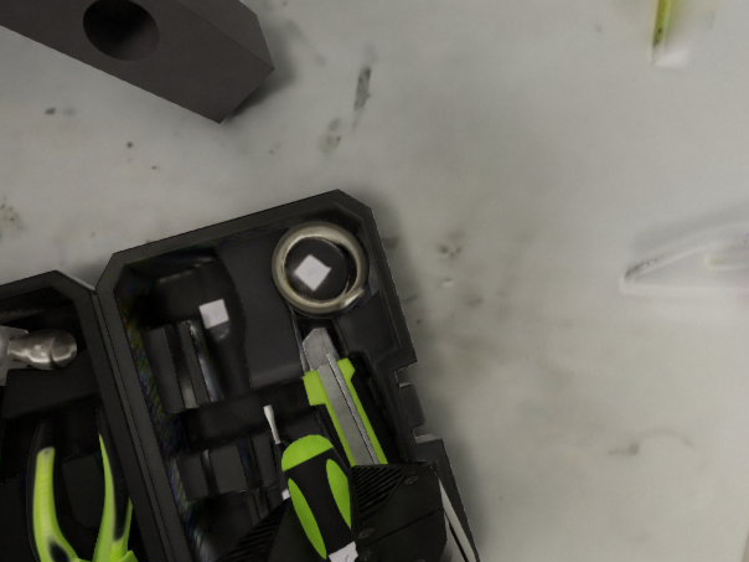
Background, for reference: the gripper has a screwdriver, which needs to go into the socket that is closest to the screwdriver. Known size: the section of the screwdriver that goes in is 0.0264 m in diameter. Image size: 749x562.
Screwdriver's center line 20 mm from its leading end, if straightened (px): [314, 482]
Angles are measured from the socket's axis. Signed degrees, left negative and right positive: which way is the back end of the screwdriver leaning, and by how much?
+4°
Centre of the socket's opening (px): [123, 31]
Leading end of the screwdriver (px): [299, 438]
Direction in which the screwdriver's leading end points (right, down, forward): [-0.43, -0.89, 0.17]
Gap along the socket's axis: 194.8 mm
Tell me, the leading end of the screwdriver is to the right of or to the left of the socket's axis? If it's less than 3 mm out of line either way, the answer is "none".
Right
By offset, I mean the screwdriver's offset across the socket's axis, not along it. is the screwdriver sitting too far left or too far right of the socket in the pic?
too far right
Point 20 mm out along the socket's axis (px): [137, 74]
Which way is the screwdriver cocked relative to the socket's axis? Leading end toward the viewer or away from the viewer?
Away
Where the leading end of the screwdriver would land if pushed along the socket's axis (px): [159, 23]
